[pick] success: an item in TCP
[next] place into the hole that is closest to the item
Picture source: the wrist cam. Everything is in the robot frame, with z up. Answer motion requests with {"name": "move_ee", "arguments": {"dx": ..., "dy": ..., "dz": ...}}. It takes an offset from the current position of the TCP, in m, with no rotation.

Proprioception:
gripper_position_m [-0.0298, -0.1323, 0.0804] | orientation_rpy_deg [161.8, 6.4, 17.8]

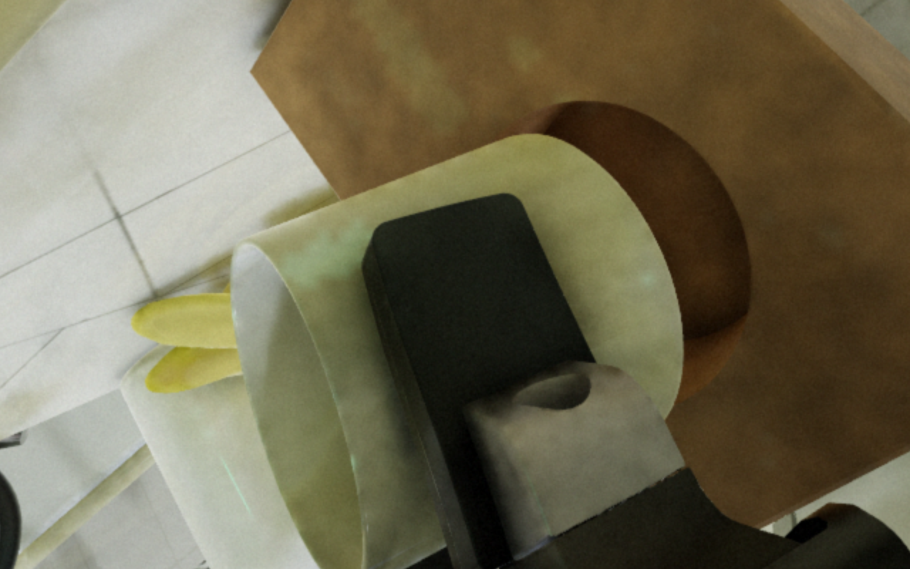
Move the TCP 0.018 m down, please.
{"name": "move_ee", "arguments": {"dx": 0.0000, "dy": 0.0000, "dz": -0.0180}}
